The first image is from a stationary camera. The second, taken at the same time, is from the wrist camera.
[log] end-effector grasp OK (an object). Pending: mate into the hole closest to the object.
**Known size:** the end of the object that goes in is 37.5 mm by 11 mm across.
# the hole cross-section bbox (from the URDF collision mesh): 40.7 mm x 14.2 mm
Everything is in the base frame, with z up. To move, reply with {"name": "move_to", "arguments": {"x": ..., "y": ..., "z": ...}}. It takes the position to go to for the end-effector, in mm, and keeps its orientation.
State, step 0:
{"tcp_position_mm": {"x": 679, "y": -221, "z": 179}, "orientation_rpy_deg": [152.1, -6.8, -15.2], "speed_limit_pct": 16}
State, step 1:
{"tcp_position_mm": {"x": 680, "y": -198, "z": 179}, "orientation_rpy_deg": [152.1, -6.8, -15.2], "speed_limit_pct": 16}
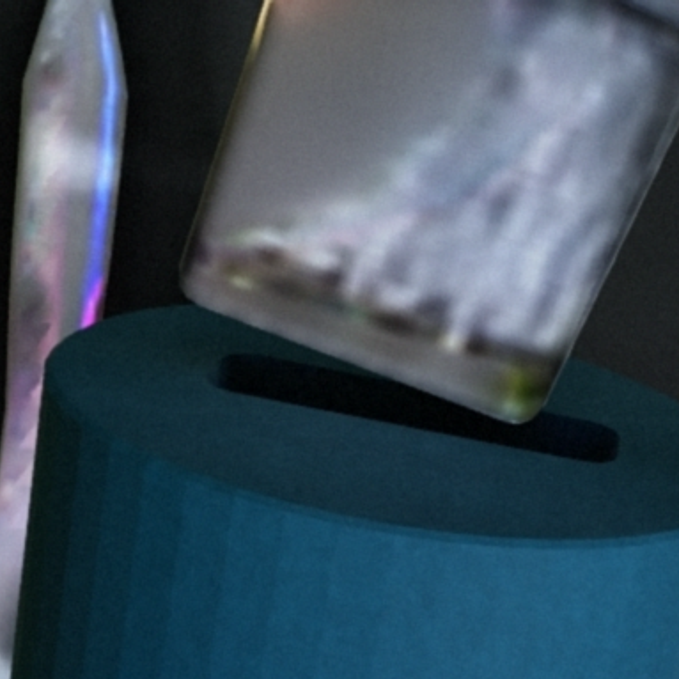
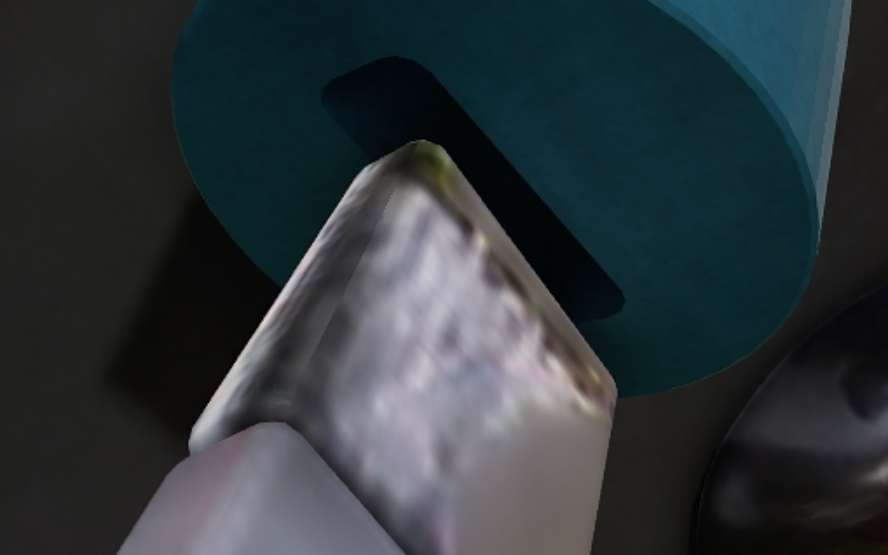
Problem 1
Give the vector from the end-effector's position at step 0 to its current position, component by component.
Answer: {"x": 1, "y": 23, "z": 0}
